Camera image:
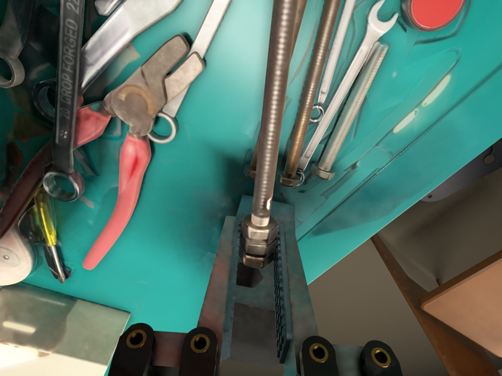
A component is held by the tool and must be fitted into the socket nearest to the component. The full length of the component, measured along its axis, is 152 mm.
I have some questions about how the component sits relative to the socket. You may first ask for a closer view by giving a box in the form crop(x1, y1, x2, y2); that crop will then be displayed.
crop(120, 60, 400, 340)
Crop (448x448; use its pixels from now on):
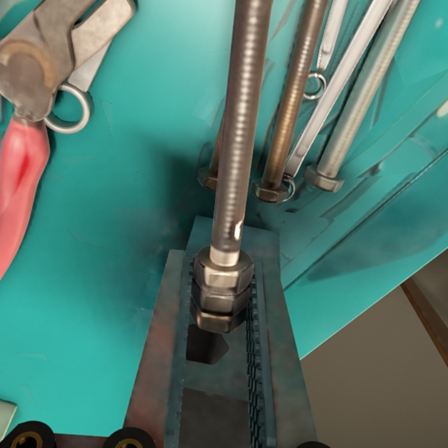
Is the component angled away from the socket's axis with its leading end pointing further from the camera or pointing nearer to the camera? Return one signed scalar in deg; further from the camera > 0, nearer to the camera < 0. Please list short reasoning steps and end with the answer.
If it were straight, the component would be seen about 48° from end-on
It's seen about 51° from end-on
Its tail end leans 51 - 48 = 3° further from the camera, so its leading end points nearer to the camera
Answer: -3
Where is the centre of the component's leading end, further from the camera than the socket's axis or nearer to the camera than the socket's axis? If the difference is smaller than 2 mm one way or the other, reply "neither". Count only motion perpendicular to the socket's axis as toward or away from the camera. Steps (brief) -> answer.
Leading end at (217, 316), socket at (202, 343)
Gap along the axis ≈ 24.3 mm
Pushed straight in, it lands at (204, 366)
Its miss has a component of 21.7 px nearer to the camera
Scale that way ≈ 2.1 px/mm
Offset = 21.7 / 2.1 = 10.3 mm
Answer: nearer
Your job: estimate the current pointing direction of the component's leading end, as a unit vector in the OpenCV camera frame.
[-0.09, 0.89, 0.44]
